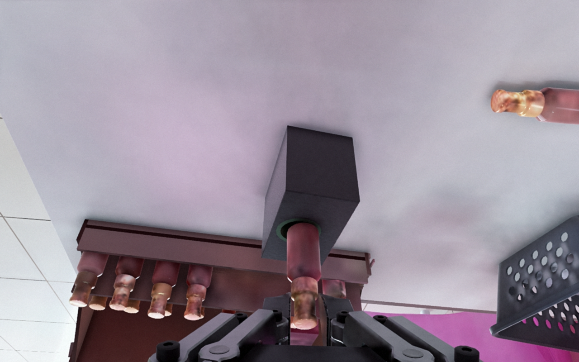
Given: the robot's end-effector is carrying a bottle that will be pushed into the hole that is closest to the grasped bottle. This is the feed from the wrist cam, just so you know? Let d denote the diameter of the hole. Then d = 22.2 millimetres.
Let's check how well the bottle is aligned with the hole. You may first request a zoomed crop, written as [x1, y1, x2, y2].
[220, 162, 420, 362]
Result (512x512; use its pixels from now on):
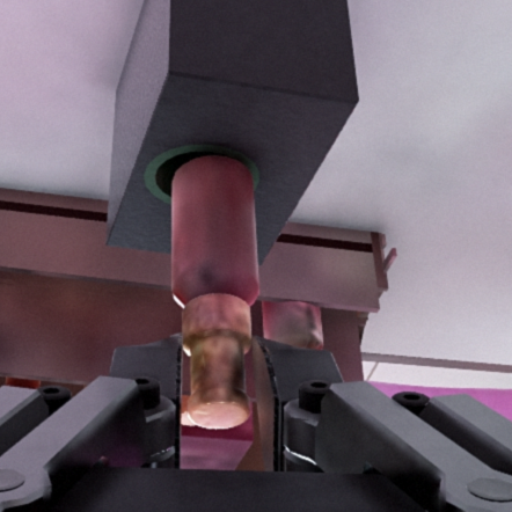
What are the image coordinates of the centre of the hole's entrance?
[201, 178]
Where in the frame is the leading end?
[212, 176]
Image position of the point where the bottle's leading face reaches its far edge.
[212, 198]
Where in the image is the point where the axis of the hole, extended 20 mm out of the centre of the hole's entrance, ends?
[201, 252]
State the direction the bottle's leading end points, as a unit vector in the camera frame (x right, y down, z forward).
[-0.01, -0.74, 0.67]
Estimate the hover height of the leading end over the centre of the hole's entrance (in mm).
1.9 mm
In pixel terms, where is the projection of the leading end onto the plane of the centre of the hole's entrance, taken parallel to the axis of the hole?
[212, 169]
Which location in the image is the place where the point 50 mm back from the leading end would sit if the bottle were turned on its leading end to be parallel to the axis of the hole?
[213, 381]
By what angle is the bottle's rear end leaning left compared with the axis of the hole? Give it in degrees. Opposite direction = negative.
-1
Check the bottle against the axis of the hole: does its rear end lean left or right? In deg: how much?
Right, 1°
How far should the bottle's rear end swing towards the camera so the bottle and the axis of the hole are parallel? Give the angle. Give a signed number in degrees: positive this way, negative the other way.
-1
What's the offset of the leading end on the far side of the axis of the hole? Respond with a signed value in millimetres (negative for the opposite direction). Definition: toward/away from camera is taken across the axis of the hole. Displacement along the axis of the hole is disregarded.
-3.8
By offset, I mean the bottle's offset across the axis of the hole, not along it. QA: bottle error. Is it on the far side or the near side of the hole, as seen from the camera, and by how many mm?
Near side, 3.8 mm
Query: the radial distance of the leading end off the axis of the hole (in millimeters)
4.6 mm
